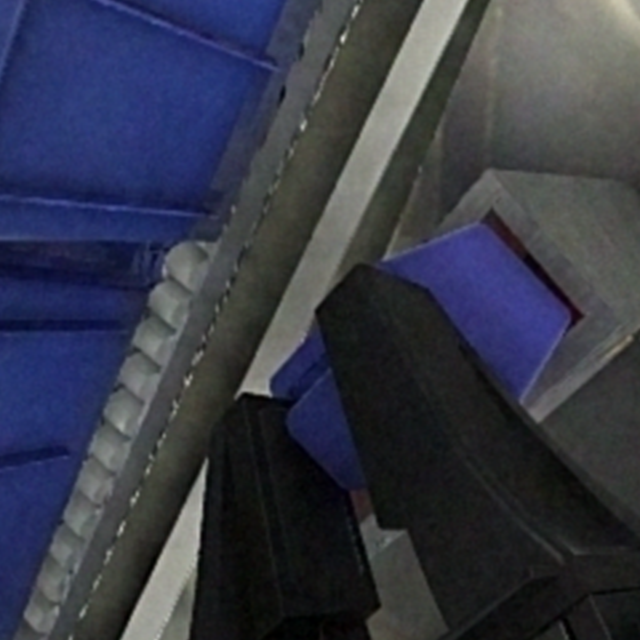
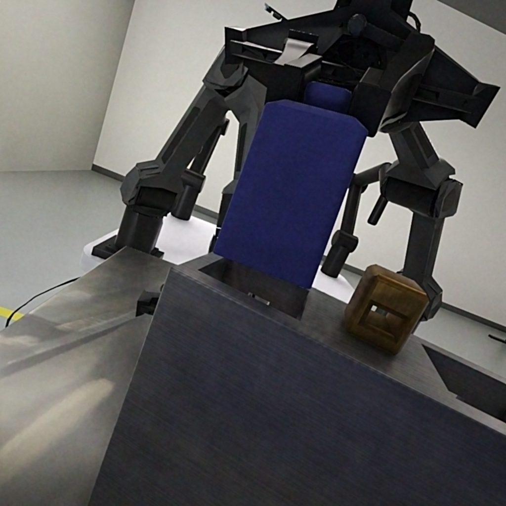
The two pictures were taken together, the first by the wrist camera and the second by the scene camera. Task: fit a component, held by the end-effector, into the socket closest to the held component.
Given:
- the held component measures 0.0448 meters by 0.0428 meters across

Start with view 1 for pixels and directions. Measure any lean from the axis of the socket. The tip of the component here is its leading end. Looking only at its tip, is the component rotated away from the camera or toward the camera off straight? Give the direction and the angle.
Away from the camera, 9.4°
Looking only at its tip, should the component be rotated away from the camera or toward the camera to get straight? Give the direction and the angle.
Toward the camera, 9.4°
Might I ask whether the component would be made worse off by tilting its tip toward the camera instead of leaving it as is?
No
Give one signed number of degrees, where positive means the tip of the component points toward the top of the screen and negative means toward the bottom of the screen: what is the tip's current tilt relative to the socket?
8.5
